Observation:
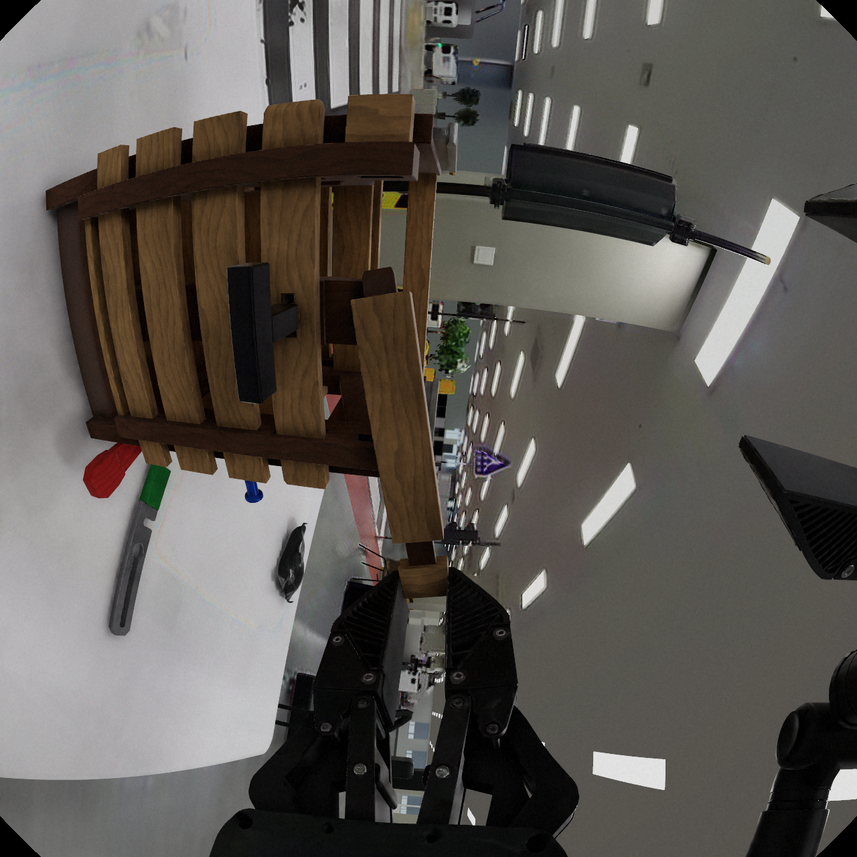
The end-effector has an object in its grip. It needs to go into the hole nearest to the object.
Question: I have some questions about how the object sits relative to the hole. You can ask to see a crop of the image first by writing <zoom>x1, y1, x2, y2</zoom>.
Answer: <zoom>220, 140, 510, 430</zoom>
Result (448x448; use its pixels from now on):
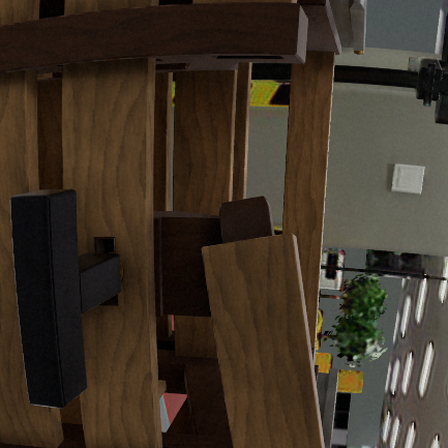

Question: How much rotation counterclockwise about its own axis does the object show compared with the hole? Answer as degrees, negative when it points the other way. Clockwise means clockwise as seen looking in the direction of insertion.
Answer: -1.3

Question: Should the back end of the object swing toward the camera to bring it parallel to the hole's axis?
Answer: no

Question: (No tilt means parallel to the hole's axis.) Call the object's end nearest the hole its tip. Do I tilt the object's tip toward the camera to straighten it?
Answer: Yes.

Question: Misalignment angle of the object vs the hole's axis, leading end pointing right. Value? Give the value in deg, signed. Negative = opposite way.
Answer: -9.4

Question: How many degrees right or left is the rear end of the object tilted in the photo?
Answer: 9.4° right.

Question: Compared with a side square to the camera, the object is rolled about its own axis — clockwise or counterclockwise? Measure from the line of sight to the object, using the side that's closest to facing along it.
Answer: counterclockwise

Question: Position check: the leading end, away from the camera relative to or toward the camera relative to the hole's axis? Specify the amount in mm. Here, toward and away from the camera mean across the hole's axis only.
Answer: Can't tell exactly from this view: probably between 2.0 mm away and 13.0 mm away. I'd look again from closer, or from another side.
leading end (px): [243, 199]
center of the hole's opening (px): [247, 57]
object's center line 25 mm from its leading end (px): [257, 300]
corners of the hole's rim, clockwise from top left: [213, 55], [278, 56], [281, 59], [218, 58]
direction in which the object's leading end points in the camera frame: [-0.13, -0.95, -0.27]
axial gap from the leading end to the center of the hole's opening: 34.5 mm
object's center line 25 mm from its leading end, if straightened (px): [240, 297]
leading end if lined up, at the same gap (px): [241, 202]
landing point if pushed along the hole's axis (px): [250, 59]
